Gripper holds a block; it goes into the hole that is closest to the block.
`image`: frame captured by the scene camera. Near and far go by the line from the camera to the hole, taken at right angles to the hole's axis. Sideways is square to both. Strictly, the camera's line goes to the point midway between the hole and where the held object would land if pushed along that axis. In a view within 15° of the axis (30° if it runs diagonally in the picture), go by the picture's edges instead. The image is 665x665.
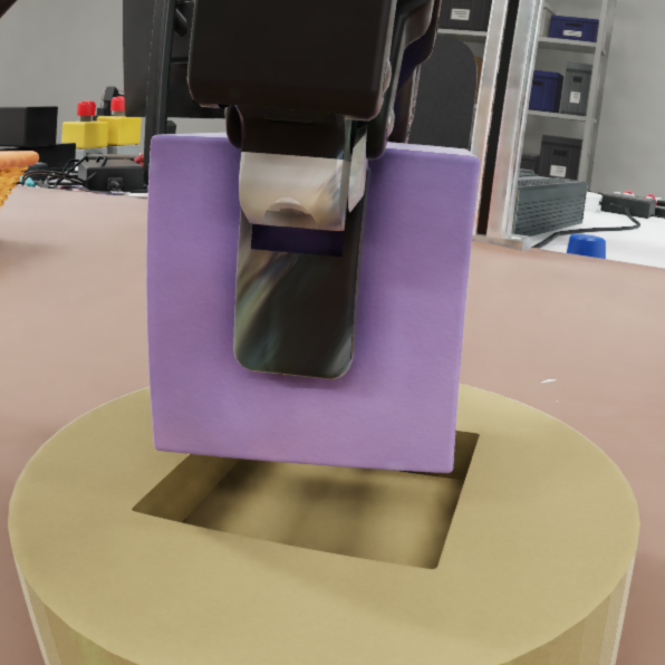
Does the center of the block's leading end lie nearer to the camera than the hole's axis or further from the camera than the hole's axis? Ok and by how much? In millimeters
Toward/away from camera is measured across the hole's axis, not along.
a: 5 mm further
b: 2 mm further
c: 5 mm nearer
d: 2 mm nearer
a

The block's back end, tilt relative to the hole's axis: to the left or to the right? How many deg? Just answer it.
0°

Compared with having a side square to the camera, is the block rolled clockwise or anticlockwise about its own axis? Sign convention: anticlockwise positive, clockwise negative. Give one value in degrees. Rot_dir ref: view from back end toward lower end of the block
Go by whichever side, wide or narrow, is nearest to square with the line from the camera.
-8

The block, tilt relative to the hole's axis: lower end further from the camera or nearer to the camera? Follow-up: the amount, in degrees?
1° nearer

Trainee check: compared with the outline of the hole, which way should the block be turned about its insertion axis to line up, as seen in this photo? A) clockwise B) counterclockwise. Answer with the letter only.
A

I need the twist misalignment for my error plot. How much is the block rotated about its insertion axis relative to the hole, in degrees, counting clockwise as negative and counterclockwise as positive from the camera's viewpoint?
11°

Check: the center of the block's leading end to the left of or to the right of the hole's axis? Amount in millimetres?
0 mm
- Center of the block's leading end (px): (319, 409)
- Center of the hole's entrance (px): (322, 469)
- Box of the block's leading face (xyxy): [153, 360, 453, 475]
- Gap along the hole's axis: 13 mm
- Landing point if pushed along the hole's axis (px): (320, 460)
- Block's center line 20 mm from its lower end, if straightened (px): (320, 326)
